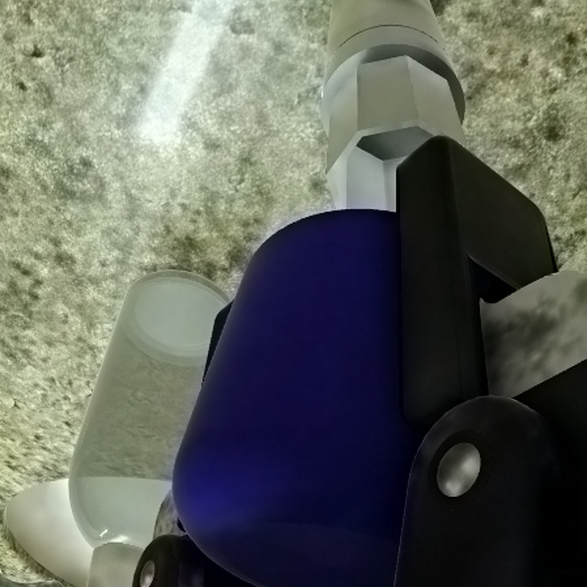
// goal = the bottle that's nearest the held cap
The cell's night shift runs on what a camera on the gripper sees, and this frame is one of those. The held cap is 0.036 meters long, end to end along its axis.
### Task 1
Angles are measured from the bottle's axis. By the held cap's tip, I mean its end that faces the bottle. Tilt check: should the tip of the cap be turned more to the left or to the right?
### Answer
left
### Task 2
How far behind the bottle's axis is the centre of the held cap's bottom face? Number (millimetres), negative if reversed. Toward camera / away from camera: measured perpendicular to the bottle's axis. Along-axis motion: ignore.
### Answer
-9.3
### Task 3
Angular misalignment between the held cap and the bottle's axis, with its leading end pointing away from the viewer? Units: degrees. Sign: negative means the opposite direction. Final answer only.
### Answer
1
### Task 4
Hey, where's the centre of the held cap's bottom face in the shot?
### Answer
[371, 318]
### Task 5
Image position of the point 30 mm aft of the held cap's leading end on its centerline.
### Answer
[337, 518]
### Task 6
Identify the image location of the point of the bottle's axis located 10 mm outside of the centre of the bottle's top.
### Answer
[405, 215]
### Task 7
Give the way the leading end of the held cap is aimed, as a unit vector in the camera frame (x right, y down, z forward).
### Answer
[0.14, -0.58, 0.80]
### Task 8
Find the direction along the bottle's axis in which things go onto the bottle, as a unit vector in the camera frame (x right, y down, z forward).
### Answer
[0.01, -0.59, 0.81]
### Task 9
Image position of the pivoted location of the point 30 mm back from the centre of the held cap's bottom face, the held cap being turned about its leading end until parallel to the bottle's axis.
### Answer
[375, 521]
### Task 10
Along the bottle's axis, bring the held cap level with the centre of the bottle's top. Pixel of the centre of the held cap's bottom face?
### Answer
[366, 148]
